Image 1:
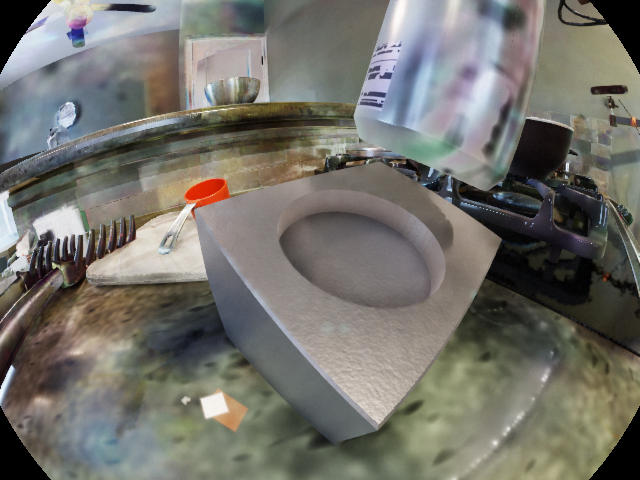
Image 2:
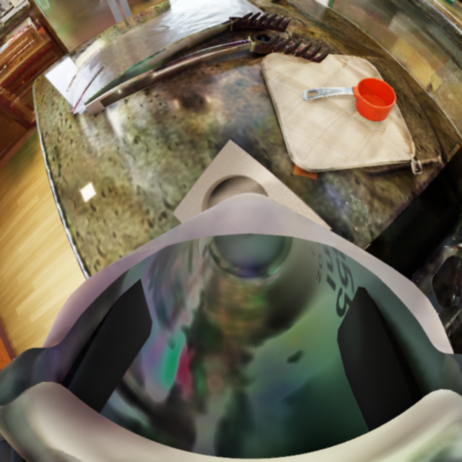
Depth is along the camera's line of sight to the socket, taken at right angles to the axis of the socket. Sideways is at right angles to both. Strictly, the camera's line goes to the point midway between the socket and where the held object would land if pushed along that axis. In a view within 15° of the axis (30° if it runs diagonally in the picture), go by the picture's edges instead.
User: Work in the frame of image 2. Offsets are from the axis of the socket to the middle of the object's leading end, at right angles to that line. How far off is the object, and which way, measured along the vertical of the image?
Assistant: 15.7 mm toward the bottom

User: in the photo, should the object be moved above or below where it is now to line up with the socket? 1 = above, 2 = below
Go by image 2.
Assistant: 1

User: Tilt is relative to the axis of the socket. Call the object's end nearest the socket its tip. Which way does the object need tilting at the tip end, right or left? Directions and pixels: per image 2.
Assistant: Right

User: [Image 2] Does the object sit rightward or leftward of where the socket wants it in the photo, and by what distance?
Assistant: Rightward, 17.5 mm

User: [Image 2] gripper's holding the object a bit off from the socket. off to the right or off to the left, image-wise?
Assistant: to the right

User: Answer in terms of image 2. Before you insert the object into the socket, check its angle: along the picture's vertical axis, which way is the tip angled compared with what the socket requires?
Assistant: Up
